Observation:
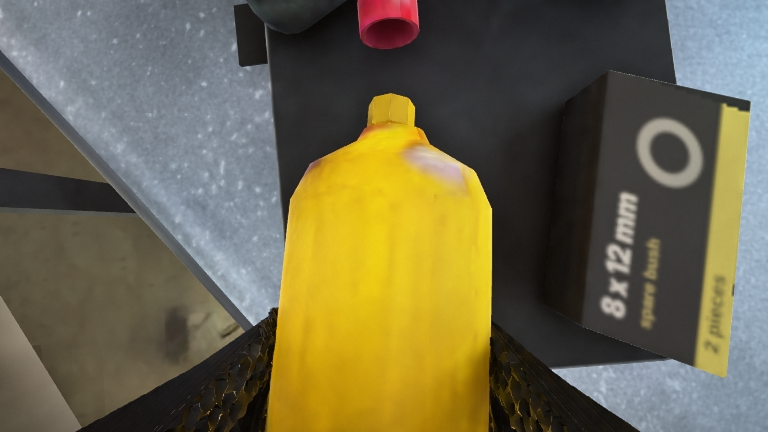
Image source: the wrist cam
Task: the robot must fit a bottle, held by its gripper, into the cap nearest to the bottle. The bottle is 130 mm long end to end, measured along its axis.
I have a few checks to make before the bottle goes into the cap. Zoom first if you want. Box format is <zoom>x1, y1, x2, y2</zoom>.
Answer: <zoom>230, 0, 540, 310</zoom>
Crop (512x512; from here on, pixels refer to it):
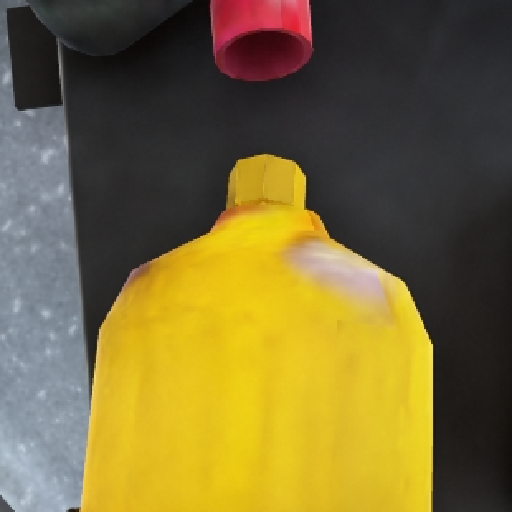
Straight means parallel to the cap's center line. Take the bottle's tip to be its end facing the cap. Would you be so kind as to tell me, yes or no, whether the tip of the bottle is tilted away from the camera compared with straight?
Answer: Yes
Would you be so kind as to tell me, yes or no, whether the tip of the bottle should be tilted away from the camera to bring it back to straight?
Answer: No
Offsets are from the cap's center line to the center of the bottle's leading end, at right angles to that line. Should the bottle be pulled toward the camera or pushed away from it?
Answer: pushed
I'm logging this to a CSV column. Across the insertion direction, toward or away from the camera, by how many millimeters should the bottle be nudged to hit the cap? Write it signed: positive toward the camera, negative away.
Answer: -2
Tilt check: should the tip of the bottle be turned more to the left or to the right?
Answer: left
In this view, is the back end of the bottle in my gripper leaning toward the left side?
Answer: Yes
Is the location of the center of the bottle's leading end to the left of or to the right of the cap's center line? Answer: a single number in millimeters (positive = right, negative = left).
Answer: -1
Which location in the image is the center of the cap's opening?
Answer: (263,56)
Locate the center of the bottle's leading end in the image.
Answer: (267,176)
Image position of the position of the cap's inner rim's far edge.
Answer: (264,77)
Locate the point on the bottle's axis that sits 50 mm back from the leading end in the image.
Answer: (250,426)
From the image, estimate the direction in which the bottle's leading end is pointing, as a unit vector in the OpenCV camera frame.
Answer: [0.07, -0.98, 0.19]
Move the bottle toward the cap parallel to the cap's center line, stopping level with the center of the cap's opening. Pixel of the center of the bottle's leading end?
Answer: (260,51)
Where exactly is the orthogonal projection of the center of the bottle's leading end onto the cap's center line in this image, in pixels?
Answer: (270,179)
